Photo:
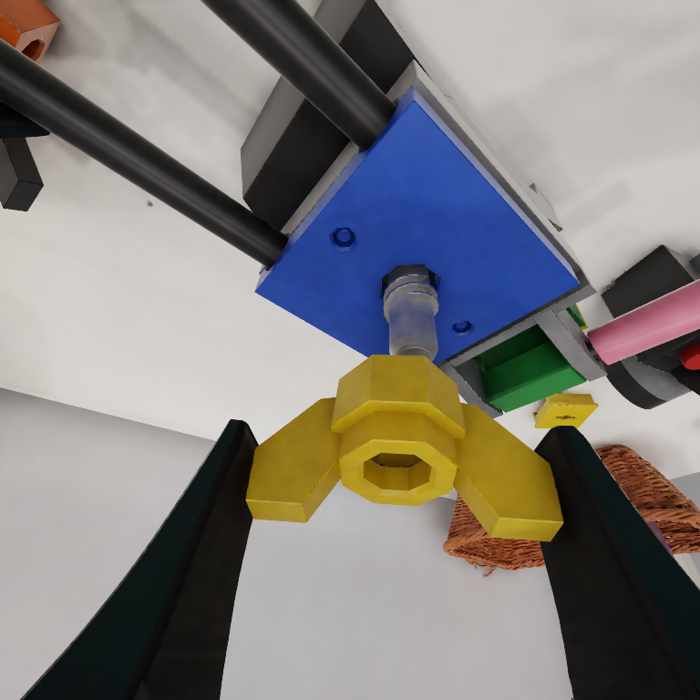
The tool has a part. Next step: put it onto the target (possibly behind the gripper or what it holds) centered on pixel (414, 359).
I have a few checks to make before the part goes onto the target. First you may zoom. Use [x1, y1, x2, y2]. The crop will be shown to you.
[250, 310, 560, 620]
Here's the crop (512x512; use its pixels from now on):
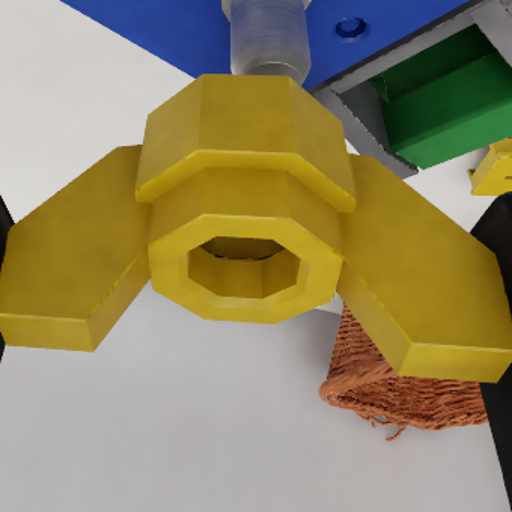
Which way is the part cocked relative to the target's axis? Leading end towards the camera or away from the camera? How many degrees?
away, 12°
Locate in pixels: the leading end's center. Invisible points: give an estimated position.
[241, 143]
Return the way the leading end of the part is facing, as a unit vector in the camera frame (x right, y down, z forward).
[0.09, -0.63, 0.77]
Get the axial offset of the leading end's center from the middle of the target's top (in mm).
14.0 mm
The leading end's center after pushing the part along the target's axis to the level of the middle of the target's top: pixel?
[239, 83]
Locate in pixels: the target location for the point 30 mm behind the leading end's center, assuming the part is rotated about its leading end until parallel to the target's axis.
[245, 311]
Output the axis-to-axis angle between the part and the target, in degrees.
12°
